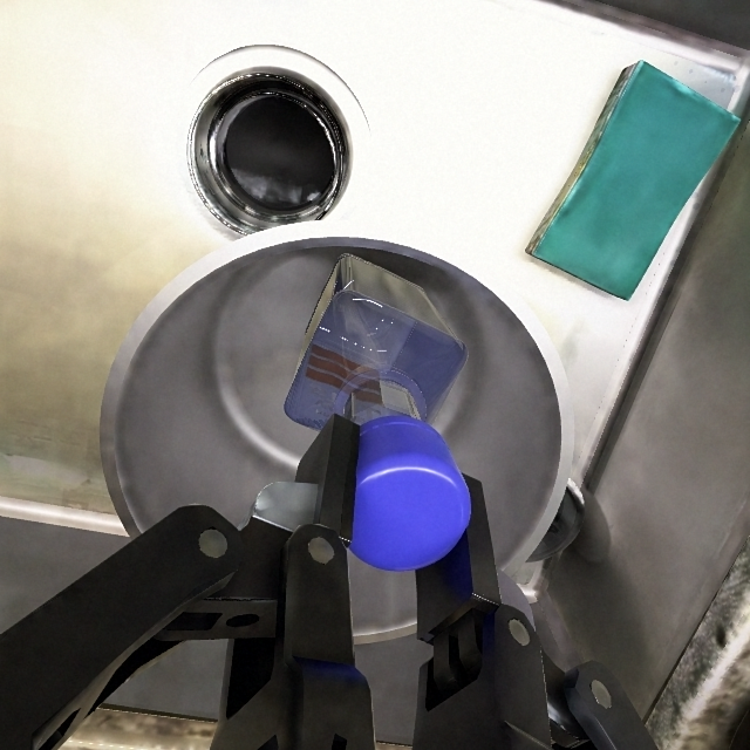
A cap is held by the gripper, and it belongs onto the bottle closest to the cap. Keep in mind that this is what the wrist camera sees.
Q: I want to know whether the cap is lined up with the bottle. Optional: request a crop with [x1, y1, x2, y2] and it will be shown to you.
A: [260, 300, 490, 530]
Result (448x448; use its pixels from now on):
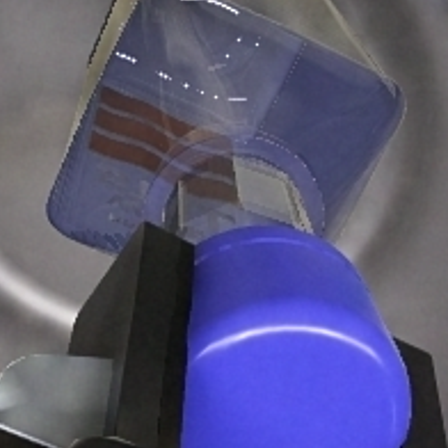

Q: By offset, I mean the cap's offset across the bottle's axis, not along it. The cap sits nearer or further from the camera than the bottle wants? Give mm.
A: Nearer, 3.0 mm.

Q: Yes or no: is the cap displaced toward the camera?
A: Yes

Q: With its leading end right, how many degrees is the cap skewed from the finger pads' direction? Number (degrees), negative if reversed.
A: -1

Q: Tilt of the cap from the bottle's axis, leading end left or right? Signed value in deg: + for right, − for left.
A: -4

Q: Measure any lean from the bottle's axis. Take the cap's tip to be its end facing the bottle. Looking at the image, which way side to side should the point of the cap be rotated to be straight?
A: Right

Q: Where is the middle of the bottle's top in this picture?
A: (241, 276)

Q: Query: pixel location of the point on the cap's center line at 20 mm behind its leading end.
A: (282, 418)

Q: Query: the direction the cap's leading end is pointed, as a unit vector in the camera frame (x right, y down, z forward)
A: [-0.11, -0.32, 0.94]

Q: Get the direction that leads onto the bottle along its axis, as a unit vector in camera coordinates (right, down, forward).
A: [-0.05, -0.33, 0.94]

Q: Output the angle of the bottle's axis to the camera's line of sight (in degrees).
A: 27°

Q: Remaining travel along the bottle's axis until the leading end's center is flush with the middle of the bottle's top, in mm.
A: 22.9 mm

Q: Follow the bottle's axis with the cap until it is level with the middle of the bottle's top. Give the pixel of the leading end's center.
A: (245, 258)

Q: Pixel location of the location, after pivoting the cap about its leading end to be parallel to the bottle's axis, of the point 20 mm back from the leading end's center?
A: (271, 419)

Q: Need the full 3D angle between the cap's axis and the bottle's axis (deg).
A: 4°
